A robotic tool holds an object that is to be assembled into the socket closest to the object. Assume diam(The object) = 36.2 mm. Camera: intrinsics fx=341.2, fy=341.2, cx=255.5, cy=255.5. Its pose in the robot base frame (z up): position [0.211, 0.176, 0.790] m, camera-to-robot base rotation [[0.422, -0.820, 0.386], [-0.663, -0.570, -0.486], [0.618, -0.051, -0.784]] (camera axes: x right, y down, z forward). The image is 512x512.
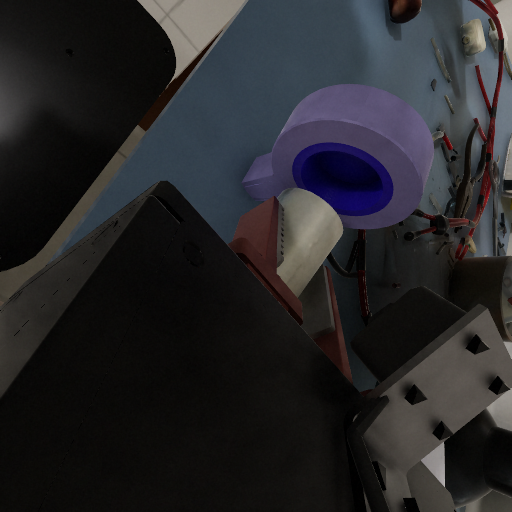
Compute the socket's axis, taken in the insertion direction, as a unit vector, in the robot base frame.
[1.00, 0.00, 0.00]
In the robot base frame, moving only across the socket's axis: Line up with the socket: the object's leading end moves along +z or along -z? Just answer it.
+z
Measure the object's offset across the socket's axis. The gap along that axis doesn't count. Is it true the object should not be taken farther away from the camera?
Yes
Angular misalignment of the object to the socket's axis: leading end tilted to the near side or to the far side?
Near side
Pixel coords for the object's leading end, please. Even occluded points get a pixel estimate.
x=310, y=214
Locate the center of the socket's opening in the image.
x=339, y=183
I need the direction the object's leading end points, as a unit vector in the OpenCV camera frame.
[0.59, -0.74, 0.32]
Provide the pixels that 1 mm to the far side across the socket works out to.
1.5
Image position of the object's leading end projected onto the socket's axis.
x=333, y=198
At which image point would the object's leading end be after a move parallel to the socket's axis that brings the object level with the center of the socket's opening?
x=317, y=200
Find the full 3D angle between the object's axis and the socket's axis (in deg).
11 deg
